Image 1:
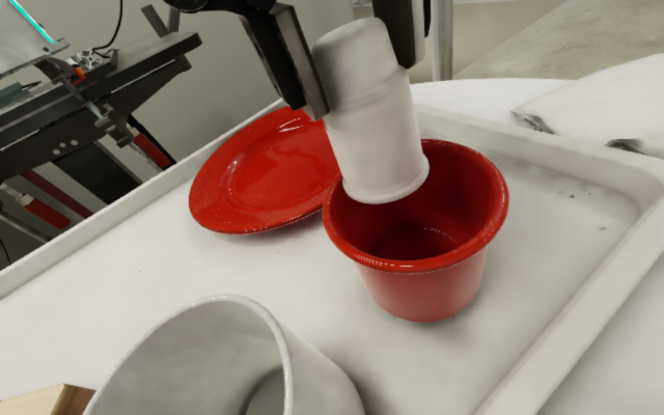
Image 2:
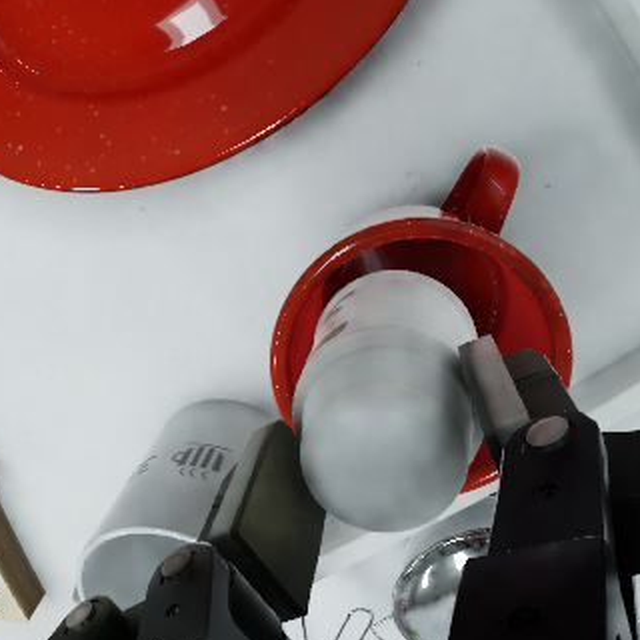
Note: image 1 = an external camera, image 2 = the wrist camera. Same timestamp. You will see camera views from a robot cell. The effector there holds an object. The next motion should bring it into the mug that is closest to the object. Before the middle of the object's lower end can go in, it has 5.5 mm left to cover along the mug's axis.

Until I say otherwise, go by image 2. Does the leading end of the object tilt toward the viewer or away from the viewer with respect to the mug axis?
away

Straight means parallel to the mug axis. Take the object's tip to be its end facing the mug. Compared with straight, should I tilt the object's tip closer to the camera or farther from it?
Closer to the camera.

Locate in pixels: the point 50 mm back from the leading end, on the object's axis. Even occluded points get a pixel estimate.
(388, 423)

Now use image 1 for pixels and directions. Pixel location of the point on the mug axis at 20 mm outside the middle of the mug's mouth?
(399, 161)

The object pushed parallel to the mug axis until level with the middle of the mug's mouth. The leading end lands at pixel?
(386, 182)

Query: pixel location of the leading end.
(384, 175)

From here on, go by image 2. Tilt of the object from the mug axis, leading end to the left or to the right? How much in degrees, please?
right, 2°

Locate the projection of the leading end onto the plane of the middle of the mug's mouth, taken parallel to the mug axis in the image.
(396, 342)

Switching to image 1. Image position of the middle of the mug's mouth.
(404, 191)

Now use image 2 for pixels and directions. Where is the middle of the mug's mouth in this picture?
(423, 375)

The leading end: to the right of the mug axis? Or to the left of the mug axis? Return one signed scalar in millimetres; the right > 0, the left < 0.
-7

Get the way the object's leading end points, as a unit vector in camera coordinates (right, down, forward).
[0.04, -0.37, 0.93]

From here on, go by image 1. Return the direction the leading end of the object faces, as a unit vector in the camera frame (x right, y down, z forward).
[0.34, 0.70, 0.63]

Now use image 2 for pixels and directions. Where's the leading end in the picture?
(396, 349)

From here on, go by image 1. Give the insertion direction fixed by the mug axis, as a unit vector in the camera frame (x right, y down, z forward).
[0.31, 0.66, 0.68]

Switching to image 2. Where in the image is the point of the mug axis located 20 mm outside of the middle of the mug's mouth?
(426, 405)

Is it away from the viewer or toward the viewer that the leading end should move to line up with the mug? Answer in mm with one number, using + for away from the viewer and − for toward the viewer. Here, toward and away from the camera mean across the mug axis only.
11

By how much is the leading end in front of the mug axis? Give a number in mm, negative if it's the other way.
11

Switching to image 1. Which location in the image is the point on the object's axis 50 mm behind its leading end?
(358, 82)
